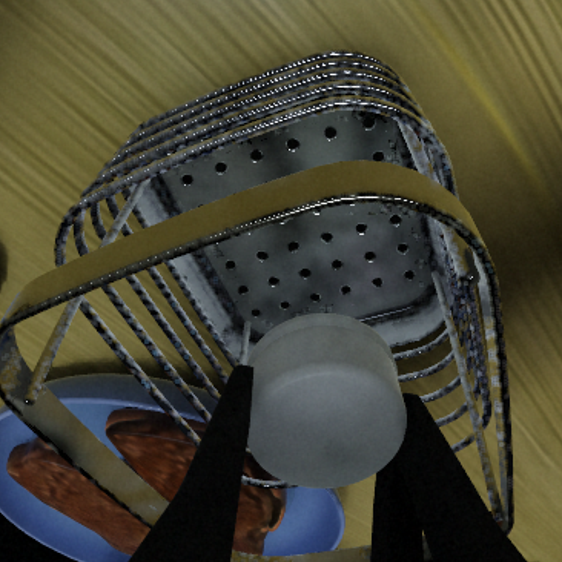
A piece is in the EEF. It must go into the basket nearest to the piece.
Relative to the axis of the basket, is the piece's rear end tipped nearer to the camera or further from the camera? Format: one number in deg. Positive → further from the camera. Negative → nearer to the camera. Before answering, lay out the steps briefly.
If it were straight, the piece would be seen about 48° from end-on
It's seen about 35° from end-on
Its rear end leans 48 - 35 = 13° nearer to the camera, so its leading end points further from the camera
Answer: -13
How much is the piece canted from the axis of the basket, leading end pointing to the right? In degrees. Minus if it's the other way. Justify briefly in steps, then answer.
Leading end at (320, 379)
10 mm back along its center line: (323, 409)
If it were straight, that would be at (321, 416)
The difference has a component of 2.4 px to the right
At about 5.18 px/mm, that's 2.4 / 5.18 = 0.5 mm
Its rear end leans asin(0.5 / 10) = 3° that way, so its leading end points to the left
Answer: -3
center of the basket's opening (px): (300, 359)
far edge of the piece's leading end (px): (320, 435)
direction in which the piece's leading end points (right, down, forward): [-0.09, -0.56, 0.82]
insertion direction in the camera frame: [-0.03, -0.73, 0.69]
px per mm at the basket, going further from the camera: 3.3
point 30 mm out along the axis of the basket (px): (298, 478)
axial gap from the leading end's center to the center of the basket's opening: 6.2 mm
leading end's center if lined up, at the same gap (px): (300, 380)
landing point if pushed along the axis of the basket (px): (320, 357)
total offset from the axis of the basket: 4.3 mm
